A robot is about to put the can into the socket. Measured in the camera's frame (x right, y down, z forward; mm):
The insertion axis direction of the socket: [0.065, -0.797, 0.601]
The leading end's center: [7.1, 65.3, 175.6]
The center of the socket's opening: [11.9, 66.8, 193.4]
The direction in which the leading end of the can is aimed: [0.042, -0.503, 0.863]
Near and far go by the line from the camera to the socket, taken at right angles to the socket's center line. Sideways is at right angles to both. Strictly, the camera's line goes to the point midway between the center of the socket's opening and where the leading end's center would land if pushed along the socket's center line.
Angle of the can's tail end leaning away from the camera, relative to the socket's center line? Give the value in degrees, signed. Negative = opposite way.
-23

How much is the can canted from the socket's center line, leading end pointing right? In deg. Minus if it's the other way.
-2

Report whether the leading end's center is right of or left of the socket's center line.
left

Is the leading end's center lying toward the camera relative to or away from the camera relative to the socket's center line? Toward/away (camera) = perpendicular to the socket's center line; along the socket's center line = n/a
toward
